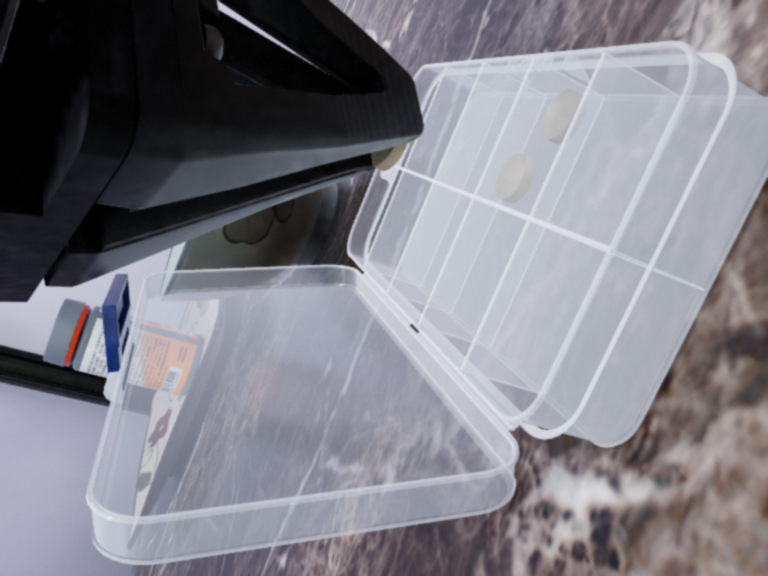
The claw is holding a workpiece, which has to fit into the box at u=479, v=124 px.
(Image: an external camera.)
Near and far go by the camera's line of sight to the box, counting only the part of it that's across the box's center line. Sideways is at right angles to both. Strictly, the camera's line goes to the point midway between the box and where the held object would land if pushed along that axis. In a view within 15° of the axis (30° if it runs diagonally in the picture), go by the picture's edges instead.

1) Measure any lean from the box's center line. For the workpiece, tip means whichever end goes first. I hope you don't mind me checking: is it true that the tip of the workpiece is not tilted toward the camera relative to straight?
Yes
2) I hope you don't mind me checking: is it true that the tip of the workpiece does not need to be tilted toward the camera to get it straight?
No
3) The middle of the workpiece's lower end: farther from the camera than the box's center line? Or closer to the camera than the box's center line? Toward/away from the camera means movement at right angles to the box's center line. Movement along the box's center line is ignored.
Farther
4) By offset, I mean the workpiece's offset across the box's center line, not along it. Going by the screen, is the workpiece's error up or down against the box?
The error is down on the screen.
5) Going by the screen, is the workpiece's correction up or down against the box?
The correction is up on the screen.
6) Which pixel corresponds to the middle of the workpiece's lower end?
(398, 151)
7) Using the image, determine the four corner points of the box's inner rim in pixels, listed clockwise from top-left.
(484, 62), (532, 58), (473, 194), (434, 179)
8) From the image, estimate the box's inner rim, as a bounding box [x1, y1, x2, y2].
[434, 58, 532, 194]
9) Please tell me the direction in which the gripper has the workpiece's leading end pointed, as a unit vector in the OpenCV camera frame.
[0.79, 0.37, 0.49]
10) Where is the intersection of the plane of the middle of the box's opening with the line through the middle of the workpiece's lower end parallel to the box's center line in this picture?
(442, 170)
